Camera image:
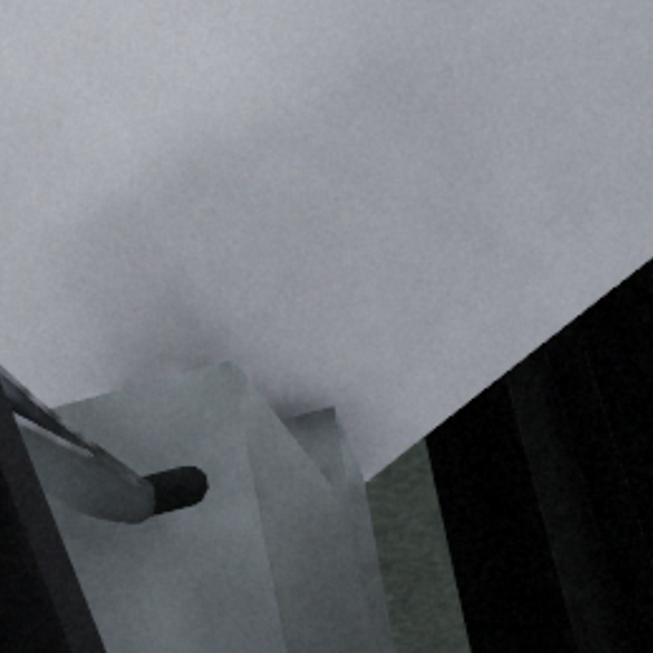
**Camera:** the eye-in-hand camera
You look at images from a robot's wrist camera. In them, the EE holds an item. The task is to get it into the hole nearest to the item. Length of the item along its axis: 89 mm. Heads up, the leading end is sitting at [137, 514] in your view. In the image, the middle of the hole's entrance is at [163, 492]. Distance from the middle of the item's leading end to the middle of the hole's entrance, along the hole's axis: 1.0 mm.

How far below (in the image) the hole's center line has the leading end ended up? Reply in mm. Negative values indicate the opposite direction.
2.1
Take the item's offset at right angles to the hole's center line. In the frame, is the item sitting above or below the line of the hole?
Below
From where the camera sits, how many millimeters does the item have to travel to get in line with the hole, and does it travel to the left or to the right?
2.2 mm, to the right
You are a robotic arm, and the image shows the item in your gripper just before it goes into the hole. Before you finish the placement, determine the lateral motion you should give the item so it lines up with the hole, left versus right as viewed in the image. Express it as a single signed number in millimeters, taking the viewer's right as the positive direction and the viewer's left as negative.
+2.2 mm
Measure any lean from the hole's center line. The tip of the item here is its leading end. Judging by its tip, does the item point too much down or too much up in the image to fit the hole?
up
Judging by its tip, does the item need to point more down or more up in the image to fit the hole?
down
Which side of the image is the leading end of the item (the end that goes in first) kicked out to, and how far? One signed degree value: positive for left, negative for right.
-3°
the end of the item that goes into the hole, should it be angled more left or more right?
left
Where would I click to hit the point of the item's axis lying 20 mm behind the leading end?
[47, 453]
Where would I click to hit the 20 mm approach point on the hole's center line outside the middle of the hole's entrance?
[86, 419]
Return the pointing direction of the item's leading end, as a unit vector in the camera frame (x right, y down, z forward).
[0.46, 0.37, 0.80]
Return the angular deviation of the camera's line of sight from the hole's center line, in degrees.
25°
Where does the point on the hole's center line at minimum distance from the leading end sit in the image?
[159, 488]
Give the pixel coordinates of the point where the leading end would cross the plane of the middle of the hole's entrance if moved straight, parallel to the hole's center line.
[141, 518]
